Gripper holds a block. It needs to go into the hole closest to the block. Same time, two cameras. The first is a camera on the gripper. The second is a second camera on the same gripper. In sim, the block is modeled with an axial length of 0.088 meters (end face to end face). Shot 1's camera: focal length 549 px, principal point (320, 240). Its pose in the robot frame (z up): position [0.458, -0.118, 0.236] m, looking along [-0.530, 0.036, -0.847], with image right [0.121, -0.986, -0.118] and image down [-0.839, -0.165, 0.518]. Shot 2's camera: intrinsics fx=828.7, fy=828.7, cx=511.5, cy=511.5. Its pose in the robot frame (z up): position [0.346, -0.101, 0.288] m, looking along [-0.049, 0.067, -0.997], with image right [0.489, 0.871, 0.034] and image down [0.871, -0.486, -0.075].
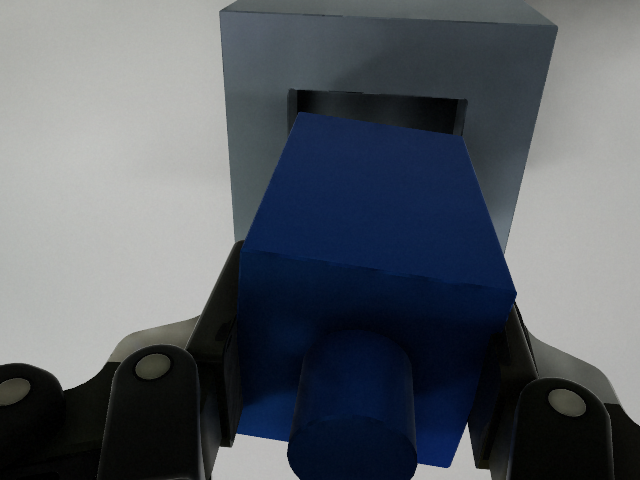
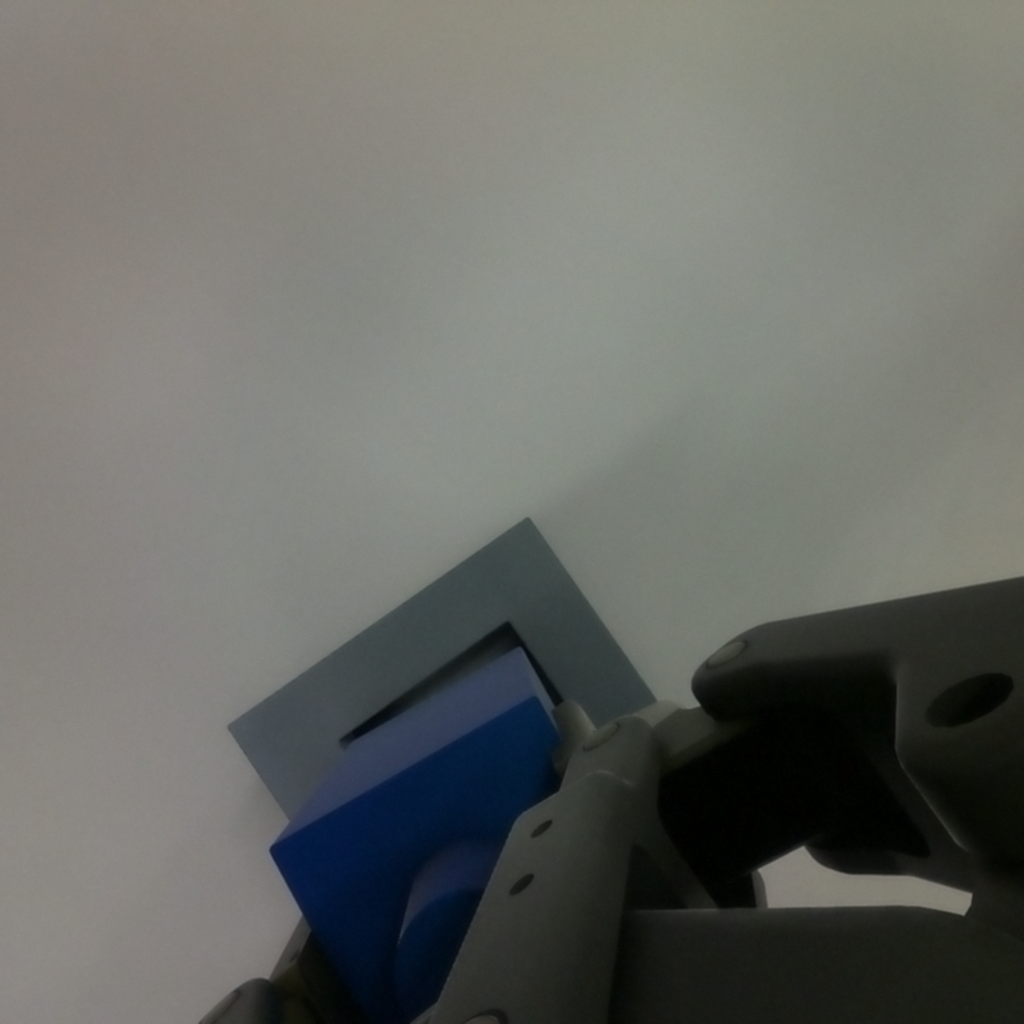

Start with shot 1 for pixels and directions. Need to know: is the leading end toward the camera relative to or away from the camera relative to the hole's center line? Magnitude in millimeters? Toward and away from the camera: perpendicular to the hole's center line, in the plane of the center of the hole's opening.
Away, 0.1 mm
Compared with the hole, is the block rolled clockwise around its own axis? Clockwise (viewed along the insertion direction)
Yes
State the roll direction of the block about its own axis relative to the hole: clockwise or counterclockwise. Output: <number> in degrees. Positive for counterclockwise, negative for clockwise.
-6
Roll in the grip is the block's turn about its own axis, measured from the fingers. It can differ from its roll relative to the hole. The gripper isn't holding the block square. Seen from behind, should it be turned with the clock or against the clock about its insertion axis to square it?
It should be turned against the clock.
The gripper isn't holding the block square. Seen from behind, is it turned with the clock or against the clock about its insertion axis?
It's turned with the clock.
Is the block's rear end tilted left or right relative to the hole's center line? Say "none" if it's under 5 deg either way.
none
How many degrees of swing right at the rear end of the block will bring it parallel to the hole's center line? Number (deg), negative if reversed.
-1
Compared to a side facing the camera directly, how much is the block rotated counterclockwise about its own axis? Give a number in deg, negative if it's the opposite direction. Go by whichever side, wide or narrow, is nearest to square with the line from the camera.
-6
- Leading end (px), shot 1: (366, 197)
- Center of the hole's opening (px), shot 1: (369, 176)
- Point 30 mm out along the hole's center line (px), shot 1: (365, 223)
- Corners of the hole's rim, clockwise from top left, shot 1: (287, 88), (467, 98), (442, 252), (288, 239)
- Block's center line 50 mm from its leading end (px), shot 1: (360, 304)
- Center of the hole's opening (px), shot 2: (482, 766)
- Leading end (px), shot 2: (483, 779)
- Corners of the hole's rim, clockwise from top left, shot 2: (336, 740), (508, 619), (627, 791), (456, 917)
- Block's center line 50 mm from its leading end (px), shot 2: (479, 858)
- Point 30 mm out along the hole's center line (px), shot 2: (482, 799)
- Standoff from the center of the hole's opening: 14.4 mm
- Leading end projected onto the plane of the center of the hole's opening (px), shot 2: (483, 765)
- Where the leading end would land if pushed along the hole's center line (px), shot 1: (369, 176)
